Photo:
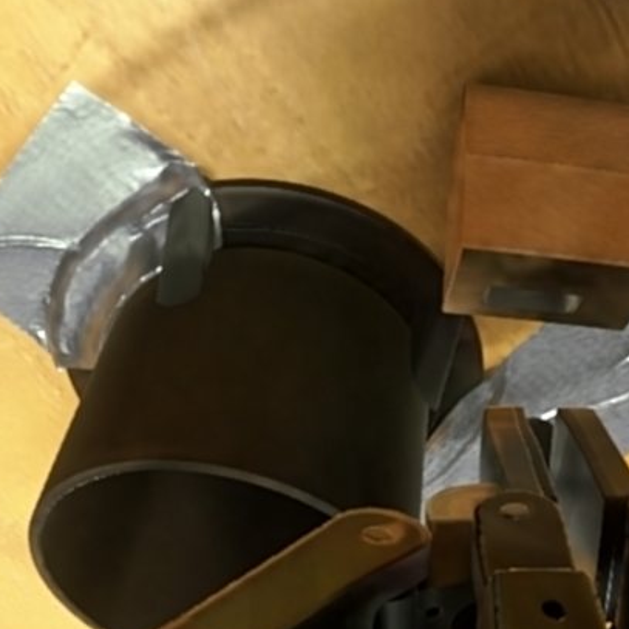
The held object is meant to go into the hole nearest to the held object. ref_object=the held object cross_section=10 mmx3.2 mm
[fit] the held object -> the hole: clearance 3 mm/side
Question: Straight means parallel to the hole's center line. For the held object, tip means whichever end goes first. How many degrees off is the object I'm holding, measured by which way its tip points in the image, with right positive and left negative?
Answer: -5°
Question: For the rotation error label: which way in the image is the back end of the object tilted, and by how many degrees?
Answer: Right, 5°
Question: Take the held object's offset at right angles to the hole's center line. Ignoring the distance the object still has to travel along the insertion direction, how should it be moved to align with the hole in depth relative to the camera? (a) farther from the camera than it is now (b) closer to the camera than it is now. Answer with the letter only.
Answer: b
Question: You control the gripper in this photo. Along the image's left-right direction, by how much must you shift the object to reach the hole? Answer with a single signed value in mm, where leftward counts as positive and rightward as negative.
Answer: +0.9 mm
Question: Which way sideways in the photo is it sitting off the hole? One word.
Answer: right
